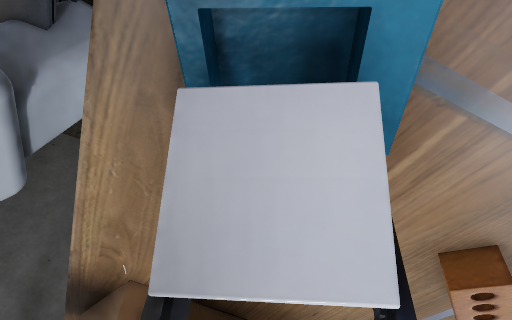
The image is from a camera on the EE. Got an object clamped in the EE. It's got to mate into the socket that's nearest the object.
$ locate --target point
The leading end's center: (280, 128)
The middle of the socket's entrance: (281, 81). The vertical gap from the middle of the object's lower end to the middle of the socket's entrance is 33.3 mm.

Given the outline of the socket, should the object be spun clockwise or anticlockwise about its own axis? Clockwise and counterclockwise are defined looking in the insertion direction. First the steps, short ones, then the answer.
Across its leading end, its midline runs from (203, 129) to (361, 126)
Matched to the socket, that would run from (202, 127) to (360, 129)
So it's rolled about 4° anticlockwise
=> clockwise
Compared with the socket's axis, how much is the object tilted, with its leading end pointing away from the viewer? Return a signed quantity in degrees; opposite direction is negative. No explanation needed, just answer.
-22
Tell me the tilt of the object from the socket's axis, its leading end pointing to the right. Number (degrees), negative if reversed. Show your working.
Leading end at (280, 128)
50 mm back along its center line: (277, 253)
If it were straight, that would be at (275, 235)
The difference has a component of 2.6 px to the right
At about 2.99 px/mm, that's 2.6 / 2.99 = 0.9 mm
Its back end leans asin(0.9 / 50) = 1° that way, so its leading end points to the left
=> -1
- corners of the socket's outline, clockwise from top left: (197, 8), (372, 6), (345, 136), (218, 134)
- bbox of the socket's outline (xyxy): [197, 6, 372, 136]
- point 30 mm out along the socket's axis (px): (280, 123)
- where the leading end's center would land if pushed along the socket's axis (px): (281, 81)
